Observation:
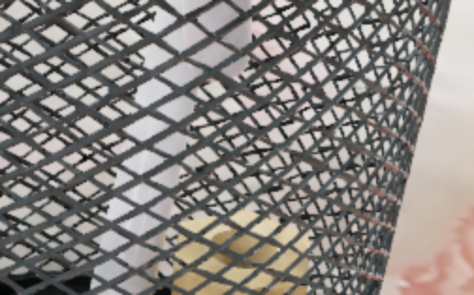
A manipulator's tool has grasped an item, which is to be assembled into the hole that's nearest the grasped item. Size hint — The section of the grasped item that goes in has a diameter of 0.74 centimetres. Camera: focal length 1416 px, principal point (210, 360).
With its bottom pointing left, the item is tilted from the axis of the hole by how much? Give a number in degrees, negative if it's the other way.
-6
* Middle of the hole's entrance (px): (243, 248)
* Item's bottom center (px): (218, 78)
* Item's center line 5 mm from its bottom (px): (217, 37)
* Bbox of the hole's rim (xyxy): [208, 229, 278, 268]
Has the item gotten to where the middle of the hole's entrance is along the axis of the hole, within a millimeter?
No
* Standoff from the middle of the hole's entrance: 22.1 mm
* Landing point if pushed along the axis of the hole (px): (202, 244)
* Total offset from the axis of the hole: 5.0 mm
